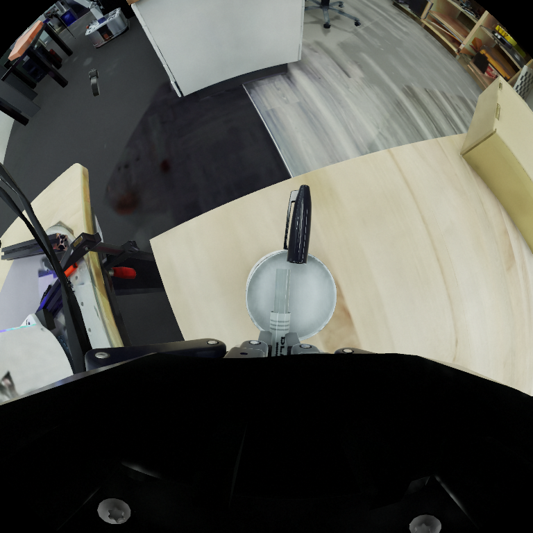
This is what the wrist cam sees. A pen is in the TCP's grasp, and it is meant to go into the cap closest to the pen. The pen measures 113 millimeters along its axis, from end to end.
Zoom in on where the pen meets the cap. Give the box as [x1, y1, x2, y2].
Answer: [240, 220, 340, 320]
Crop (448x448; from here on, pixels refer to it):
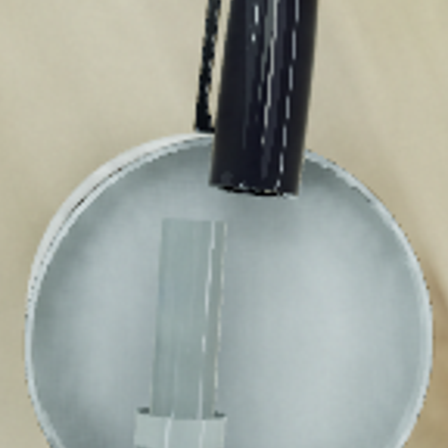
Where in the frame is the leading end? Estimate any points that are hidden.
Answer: (193, 221)
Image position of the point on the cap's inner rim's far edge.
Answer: (251, 194)
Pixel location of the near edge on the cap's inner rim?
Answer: (254, 189)
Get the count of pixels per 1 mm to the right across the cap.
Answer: 7.2
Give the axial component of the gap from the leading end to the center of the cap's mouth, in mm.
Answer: 5.1
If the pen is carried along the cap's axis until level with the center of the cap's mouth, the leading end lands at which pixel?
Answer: (198, 184)
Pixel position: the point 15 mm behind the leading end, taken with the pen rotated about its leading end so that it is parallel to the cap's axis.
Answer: (179, 329)
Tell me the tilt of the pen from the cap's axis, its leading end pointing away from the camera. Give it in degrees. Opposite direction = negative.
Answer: +1
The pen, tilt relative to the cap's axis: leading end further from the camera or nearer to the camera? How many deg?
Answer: 1° further
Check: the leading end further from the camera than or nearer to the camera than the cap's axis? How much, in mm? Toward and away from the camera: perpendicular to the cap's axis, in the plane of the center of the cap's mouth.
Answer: Unclear from this view: probably between 5.0 mm nearer and 20.0 mm further. I'd look again from closer, or from another side.
